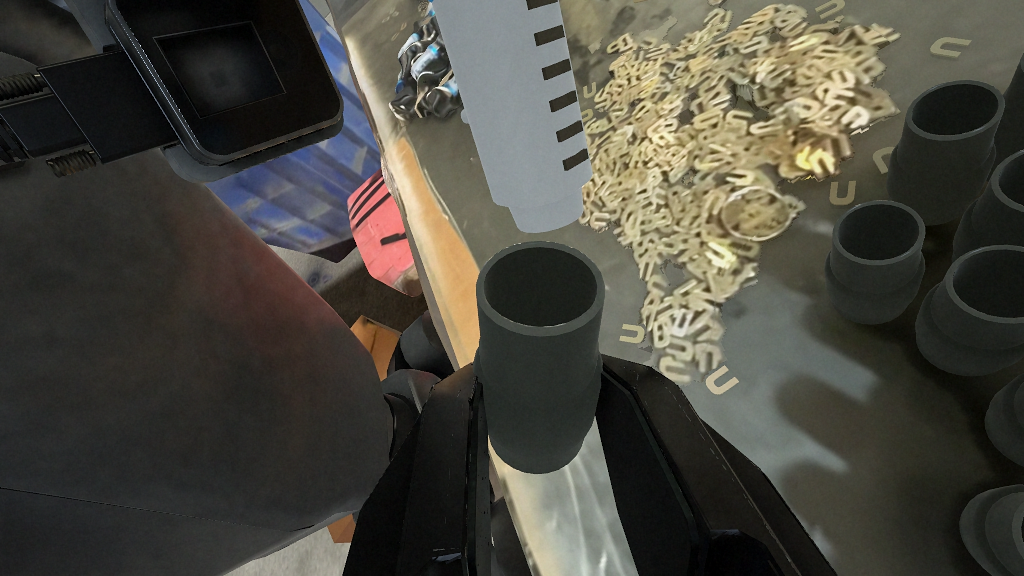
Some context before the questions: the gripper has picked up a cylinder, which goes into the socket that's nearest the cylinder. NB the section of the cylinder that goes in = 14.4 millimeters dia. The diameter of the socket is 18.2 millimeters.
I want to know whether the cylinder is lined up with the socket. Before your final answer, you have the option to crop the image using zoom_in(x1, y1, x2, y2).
zoom_in(480, 0, 920, 440)
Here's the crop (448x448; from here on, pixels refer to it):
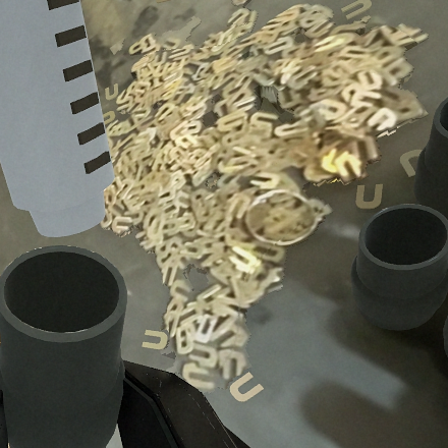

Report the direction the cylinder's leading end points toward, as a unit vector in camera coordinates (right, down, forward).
[0.27, 0.84, 0.46]

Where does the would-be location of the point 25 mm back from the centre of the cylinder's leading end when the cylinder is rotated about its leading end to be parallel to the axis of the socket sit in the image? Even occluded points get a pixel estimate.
(76, 31)

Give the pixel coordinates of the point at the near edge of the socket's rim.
(60, 331)

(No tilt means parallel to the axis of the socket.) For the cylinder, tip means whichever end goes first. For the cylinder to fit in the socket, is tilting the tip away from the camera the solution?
Yes

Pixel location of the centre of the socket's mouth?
(61, 286)

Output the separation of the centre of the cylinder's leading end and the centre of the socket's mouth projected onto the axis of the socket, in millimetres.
11 mm

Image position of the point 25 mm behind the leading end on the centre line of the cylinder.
(23, 31)

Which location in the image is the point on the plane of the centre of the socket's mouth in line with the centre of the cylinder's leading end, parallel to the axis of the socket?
(69, 276)

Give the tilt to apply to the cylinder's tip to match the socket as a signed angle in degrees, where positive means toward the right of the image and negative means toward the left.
-15°

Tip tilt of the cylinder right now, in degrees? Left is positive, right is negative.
-15°

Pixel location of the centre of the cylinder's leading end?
(71, 221)

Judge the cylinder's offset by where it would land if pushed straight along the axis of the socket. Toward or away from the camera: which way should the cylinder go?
Toward the camera
